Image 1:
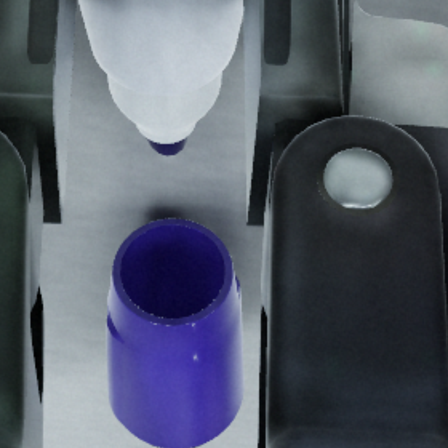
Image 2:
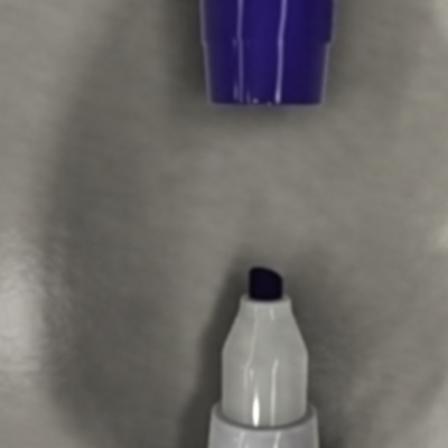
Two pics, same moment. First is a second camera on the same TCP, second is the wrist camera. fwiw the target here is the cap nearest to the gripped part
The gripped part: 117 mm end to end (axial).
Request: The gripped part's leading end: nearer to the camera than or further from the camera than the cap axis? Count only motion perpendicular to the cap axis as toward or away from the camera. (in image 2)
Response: further
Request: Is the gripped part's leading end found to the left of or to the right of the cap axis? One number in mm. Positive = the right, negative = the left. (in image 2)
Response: 0
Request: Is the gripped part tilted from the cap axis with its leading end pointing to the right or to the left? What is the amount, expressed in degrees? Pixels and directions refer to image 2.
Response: 0 degrees
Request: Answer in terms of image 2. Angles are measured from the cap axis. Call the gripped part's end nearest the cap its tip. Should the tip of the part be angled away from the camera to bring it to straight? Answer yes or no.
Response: no
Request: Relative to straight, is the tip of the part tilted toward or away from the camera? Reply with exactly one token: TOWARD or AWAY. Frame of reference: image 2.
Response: AWAY
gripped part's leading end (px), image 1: (170, 145)
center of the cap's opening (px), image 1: (172, 270)
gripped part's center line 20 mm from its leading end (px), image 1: (167, 49)
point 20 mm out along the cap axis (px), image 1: (169, 179)
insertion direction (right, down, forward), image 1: [0.03, 0.68, 0.74]
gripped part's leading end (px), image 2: (263, 265)
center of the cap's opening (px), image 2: (265, 104)
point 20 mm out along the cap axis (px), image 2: (264, 257)
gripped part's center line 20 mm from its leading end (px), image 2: (261, 401)
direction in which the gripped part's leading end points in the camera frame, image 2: [0.01, -1.00, -0.09]
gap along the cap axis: 22 mm
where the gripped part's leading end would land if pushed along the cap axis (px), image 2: (264, 103)
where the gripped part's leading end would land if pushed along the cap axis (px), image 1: (173, 247)
